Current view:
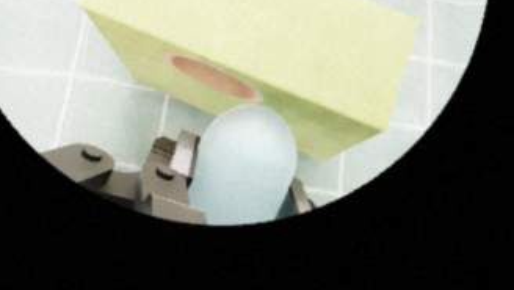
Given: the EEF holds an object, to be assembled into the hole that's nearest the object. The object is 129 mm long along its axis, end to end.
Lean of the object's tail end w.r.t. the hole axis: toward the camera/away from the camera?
Away
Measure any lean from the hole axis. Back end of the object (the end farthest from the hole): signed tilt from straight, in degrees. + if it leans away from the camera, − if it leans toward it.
23°
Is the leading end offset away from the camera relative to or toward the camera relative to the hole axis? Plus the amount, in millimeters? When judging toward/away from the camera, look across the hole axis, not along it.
Hard to tell from this view: somewhere between 16 mm toward and 5 mm toward. A closer look or another angle would help.
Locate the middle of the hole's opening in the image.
(212, 78)
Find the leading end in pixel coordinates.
(268, 108)
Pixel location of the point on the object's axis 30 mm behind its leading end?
(230, 193)
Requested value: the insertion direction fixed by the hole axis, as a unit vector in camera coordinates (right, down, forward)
[0.39, -0.86, 0.34]
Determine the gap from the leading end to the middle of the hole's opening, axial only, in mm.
4 mm
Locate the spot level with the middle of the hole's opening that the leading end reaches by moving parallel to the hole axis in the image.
(273, 96)
